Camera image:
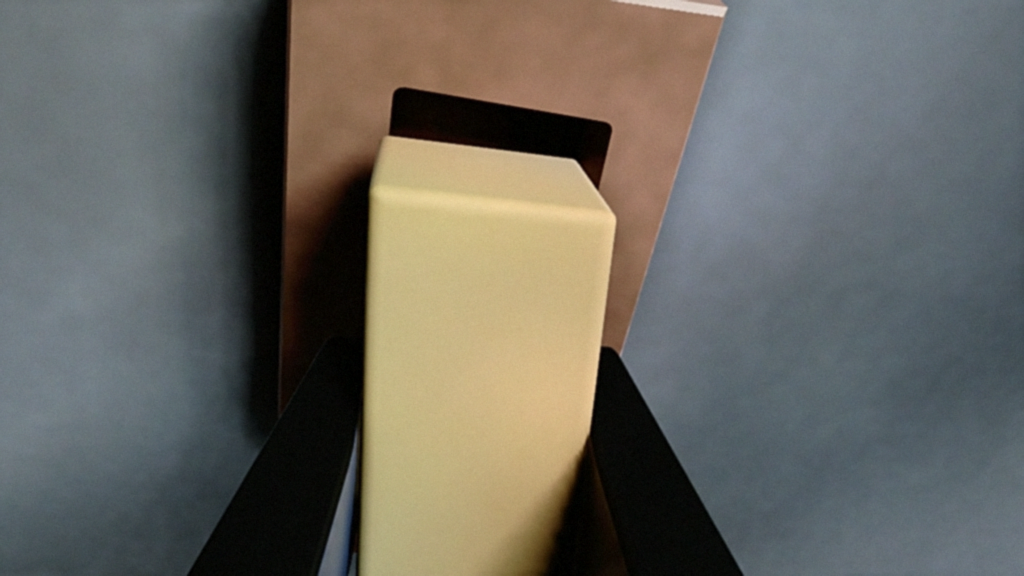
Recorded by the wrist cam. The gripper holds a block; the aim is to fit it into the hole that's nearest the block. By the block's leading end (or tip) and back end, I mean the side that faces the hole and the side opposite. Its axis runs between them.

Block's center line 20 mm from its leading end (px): [474, 479]
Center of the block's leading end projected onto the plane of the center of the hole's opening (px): [460, 325]
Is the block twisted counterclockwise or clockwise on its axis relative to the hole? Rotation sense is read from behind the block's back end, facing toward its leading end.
Counterclockwise
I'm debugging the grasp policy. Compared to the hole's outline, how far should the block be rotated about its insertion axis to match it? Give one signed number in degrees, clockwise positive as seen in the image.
3°
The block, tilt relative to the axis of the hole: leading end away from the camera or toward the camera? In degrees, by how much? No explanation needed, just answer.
Away, 13 deg
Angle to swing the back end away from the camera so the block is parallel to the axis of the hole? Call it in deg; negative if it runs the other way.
13
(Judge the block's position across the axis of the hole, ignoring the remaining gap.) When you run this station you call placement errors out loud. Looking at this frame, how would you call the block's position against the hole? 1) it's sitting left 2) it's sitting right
1
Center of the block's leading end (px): [464, 384]
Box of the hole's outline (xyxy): [357, 87, 605, 493]
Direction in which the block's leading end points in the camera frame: [-0.10, -0.37, 0.92]
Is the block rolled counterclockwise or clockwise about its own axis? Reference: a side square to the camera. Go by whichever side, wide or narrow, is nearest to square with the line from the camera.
Clockwise
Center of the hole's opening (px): [471, 325]
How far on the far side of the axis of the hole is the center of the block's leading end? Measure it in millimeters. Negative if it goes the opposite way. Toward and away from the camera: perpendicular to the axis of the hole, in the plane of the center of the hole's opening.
-0.2
